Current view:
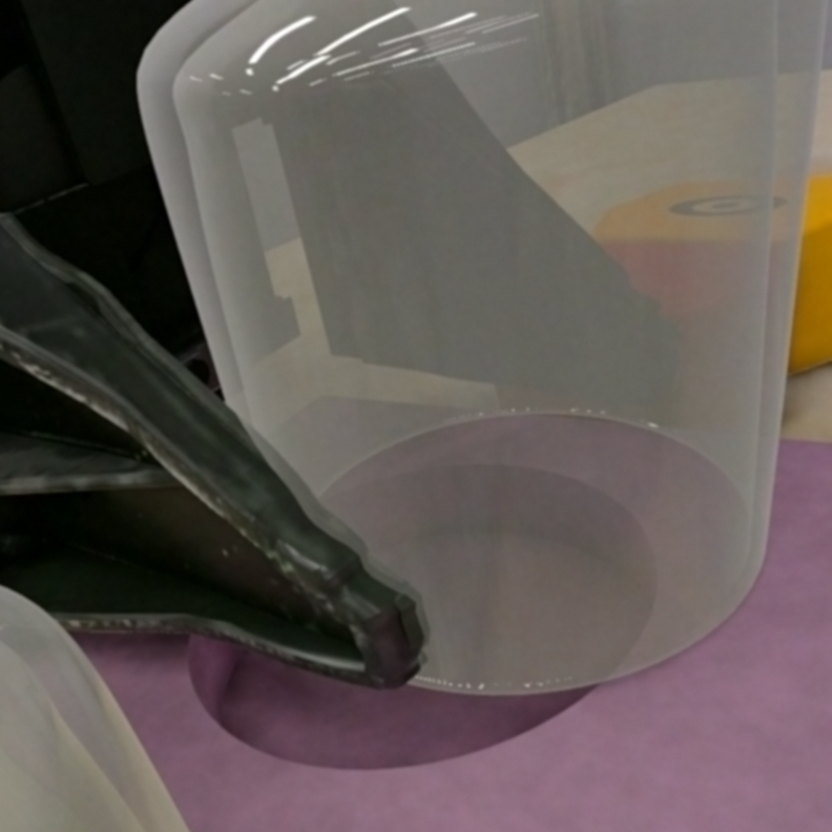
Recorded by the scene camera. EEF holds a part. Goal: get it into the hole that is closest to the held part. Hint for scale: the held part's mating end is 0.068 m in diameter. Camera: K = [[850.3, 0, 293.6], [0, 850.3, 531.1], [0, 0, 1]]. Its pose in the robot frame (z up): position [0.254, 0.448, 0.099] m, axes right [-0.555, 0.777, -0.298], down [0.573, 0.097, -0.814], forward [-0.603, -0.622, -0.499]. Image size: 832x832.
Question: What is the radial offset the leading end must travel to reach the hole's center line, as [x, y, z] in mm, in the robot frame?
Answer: [12.3, -11.1, 0.0]
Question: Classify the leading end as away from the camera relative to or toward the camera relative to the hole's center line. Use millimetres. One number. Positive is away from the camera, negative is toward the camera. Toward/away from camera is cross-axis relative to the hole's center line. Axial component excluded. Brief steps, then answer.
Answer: Leading end at (504, 524), hole at (406, 586)
Gap along the axis ≈ 4.0 mm
Pushed straight in, it lands at (508, 546)
Its miss has a component of 15.2 px away from the camera
Scale that way ≈ 3.88 px/mm
Offset = 15.2 / 3.88 = 3.9 mm
Final answer: 3.9
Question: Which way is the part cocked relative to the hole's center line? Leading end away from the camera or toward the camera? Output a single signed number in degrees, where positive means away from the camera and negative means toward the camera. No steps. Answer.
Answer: 3
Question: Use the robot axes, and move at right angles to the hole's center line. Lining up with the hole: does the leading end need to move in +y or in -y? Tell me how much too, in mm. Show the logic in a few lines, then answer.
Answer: Move right ≈ -16.2 mm, along [-0.56, 0.83, 0.00]
Move away from the camera ≈ -3.9 mm, along [-0.83, -0.56, 0.00]
y: -16.2 × 0.83 + -3.9 × -0.56 = -11.3 mm
Final answer: -y, 11.3 mm
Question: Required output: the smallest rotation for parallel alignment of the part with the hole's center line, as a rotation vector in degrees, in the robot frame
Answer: [6, 0, 0]
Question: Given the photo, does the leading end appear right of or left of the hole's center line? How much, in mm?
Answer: Right, 16.2 mm
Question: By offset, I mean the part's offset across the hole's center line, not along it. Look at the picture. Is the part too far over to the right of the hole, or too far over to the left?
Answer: right
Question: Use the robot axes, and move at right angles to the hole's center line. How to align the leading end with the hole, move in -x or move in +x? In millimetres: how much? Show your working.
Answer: Move right ≈ -16.2 mm, along [-0.56, 0.83, 0.00]
Move away from the camera ≈ -3.9 mm, along [-0.83, -0.56, 0.00]
x: -16.2 × -0.56 + -3.9 × -0.83 = 12.3 mm
Final answer: +x, 12.3 mm
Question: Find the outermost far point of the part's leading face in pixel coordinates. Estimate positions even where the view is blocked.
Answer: (467, 417)
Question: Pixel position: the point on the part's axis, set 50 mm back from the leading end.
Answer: (467, 175)
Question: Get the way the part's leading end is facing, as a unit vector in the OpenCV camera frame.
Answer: [0.22, 0.80, 0.56]
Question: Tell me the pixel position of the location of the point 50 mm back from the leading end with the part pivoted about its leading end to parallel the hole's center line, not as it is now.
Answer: (430, 179)
